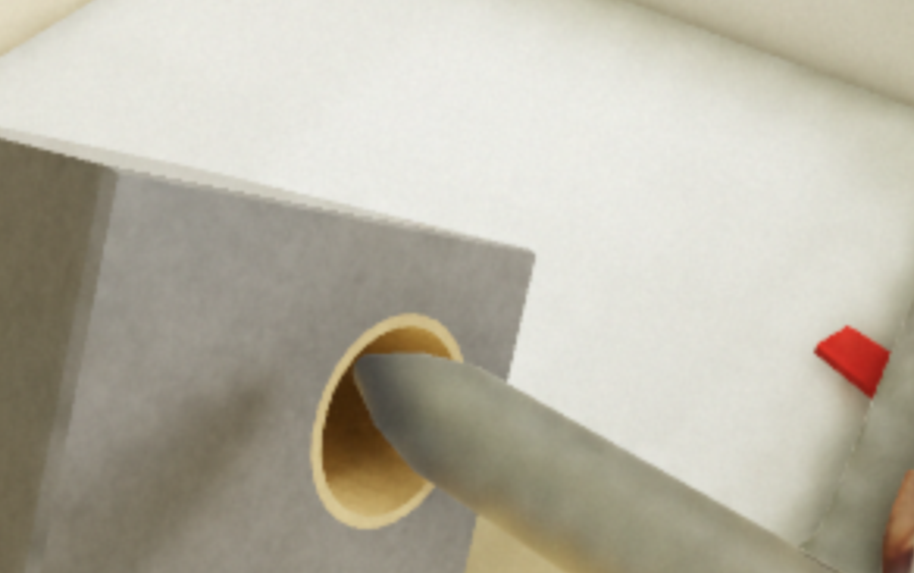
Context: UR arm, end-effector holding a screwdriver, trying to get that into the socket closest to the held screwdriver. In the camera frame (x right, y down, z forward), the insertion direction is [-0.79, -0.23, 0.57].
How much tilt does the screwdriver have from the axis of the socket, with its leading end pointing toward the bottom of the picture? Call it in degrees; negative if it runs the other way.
-9
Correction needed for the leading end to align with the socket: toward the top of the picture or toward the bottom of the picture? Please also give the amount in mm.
Down, 2.4 mm
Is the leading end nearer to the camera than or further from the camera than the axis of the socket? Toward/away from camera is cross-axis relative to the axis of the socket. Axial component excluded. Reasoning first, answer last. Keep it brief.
Leading end at [363, 367], socket at [393, 422]
Gap along the axis ≈ 4.7 mm
Pushed straight in, it lands at [304, 347]
Its miss has a component of 109.7 px nearer to the camera
Scale that way ≈ 11.51 px/mm
Offset = 109.7 / 11.51 = 9.5 mm
Final answer: Nearer
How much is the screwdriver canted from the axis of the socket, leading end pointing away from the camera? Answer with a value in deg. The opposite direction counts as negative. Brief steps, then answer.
If it were straight, the screwdriver would be seen about 48° from end-on
It's seen about 43° from end-on
Its back end leans 48 - 43 = 5° nearer to the camera, so its leading end points further from the camera
Final answer: 5
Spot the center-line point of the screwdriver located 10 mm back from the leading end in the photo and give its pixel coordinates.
[484, 440]
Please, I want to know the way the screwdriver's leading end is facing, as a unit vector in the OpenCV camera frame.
[-0.68, -0.35, 0.65]
